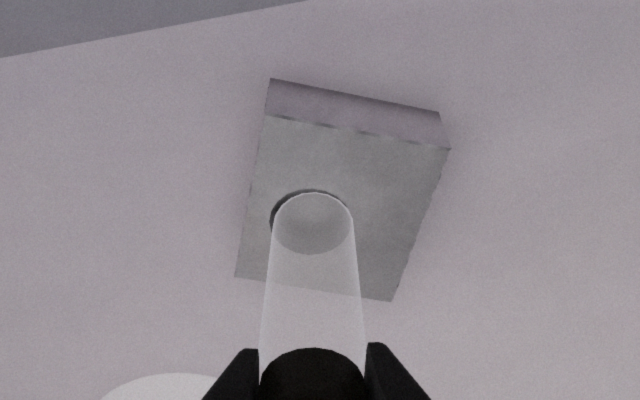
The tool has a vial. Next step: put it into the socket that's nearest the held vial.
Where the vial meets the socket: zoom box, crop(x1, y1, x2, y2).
crop(130, 30, 500, 400)
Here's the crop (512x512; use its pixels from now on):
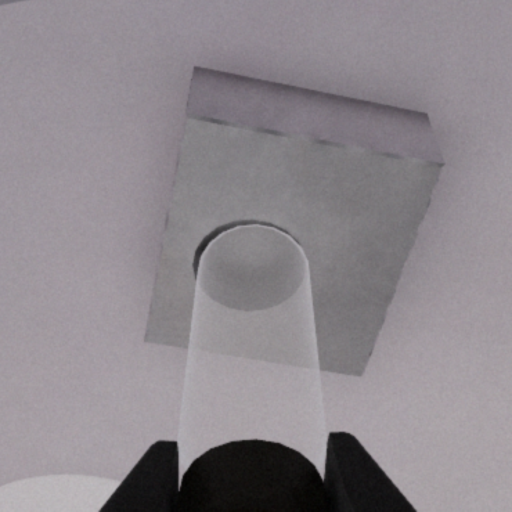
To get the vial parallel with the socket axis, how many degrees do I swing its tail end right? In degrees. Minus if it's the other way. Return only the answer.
0
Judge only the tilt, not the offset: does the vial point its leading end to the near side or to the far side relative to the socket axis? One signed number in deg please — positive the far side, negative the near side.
6
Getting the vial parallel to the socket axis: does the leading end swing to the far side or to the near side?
near side
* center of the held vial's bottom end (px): (253, 270)
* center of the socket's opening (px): (249, 267)
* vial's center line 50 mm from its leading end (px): (252, 455)
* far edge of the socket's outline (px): (248, 311)
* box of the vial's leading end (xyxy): [198, 220, 309, 316]
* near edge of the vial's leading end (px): (254, 220)
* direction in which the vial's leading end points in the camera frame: [-0.01, -0.48, 0.88]
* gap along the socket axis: 1.9 mm
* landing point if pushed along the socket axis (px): (253, 264)
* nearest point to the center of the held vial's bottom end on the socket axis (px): (249, 272)
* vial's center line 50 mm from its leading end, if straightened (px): (251, 480)
